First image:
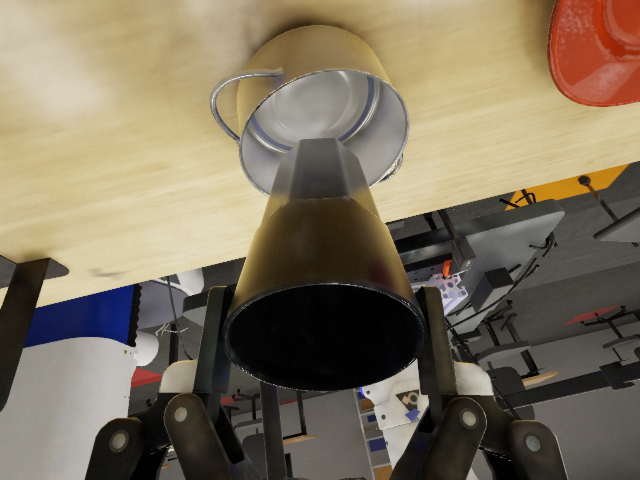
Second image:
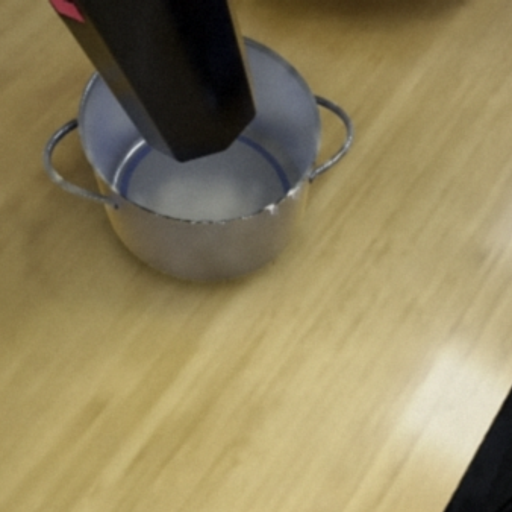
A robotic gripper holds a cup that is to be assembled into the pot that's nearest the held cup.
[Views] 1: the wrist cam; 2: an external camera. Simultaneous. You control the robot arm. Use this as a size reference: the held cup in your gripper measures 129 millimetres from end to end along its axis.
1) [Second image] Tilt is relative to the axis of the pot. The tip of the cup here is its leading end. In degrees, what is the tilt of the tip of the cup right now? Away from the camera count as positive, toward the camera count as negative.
-5°
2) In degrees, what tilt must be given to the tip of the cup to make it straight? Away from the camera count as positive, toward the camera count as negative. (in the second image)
+5°
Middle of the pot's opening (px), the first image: (326, 152)
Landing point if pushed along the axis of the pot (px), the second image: (202, 136)
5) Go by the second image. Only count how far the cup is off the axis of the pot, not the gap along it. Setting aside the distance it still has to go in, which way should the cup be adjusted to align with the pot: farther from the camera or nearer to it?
Farther
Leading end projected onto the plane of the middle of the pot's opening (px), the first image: (316, 161)
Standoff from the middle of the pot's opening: 12.5 mm
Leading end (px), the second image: (201, 115)
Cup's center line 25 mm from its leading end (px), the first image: (320, 194)
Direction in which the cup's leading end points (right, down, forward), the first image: [-0.02, -0.66, 0.75]
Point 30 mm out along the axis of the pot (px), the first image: (336, 185)
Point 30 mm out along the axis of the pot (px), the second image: (199, 63)
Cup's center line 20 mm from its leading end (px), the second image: (183, 75)
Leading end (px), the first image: (319, 174)
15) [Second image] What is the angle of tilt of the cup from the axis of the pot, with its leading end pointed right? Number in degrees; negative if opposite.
19
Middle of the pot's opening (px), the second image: (202, 119)
